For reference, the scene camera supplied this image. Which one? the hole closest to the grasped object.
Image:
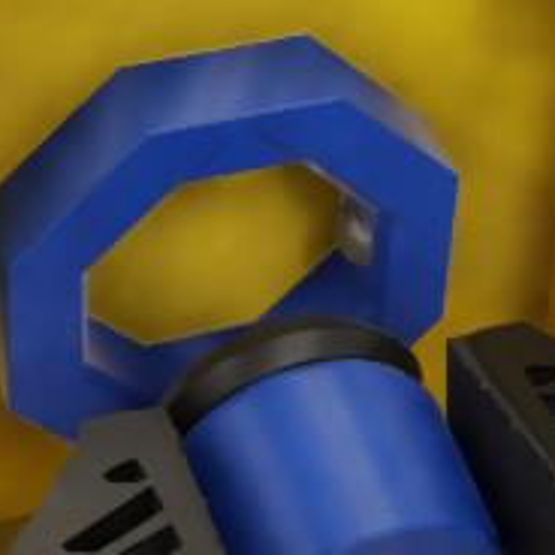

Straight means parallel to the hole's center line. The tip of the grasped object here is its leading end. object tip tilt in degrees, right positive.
3
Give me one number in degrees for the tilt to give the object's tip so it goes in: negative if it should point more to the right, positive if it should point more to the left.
+3°
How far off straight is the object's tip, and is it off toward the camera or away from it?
7°, toward the camera
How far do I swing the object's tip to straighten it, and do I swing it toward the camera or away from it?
7°, away from the camera
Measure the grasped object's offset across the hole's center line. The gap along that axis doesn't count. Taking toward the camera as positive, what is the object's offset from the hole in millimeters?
-4 mm
